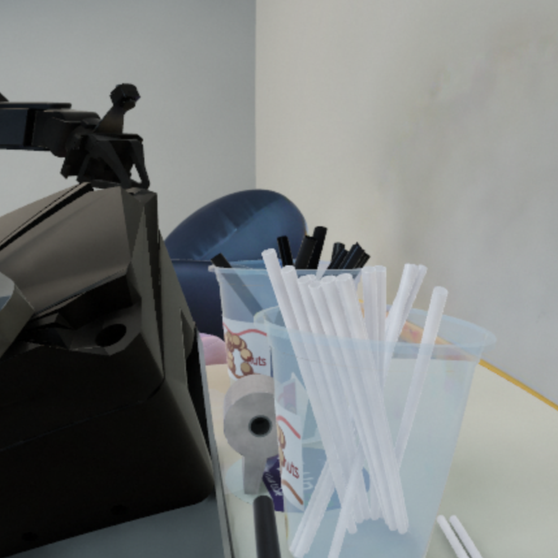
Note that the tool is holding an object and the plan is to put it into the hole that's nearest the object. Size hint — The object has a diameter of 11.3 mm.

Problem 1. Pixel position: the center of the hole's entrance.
(260, 426)
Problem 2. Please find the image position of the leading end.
(263, 504)
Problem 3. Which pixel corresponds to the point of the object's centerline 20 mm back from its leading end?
(265, 524)
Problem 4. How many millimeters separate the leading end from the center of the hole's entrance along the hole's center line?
Unclear from this far: roughly 107 to 147 mm. A closer look would help.
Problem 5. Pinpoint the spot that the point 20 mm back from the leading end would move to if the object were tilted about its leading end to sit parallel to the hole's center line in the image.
(265, 524)
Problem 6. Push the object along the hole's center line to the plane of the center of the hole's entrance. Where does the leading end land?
(252, 427)
